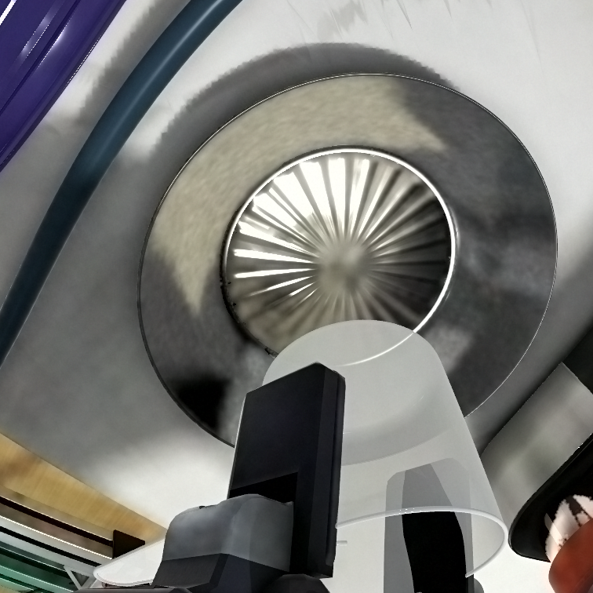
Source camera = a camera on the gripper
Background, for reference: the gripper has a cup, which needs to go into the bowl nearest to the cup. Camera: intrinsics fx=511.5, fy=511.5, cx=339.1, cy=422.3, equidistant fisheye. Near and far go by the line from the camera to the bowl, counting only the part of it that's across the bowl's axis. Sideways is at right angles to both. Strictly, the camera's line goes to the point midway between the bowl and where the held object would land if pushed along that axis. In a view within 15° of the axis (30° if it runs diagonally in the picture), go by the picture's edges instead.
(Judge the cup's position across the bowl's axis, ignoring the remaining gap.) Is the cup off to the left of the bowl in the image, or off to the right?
It's off to the left.
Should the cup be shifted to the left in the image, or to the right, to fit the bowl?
It should be shifted to the right.
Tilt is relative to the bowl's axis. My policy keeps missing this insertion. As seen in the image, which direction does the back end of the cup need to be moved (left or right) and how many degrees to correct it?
Right, 11 degrees
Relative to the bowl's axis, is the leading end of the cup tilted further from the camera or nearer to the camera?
Nearer
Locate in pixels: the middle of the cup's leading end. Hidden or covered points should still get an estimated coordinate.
(351, 382)
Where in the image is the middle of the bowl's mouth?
(368, 302)
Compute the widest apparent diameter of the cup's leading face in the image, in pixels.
176
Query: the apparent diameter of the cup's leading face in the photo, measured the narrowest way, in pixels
116
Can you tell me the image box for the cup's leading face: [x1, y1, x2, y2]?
[263, 315, 436, 434]
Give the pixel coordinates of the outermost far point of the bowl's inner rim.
(435, 434)
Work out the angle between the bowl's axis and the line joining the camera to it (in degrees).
32
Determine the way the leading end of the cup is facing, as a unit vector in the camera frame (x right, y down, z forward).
[-0.14, -0.79, 0.60]
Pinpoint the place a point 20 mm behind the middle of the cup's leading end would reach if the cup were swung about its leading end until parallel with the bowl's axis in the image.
(376, 435)
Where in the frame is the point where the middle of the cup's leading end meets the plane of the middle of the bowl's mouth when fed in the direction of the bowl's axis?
(322, 320)
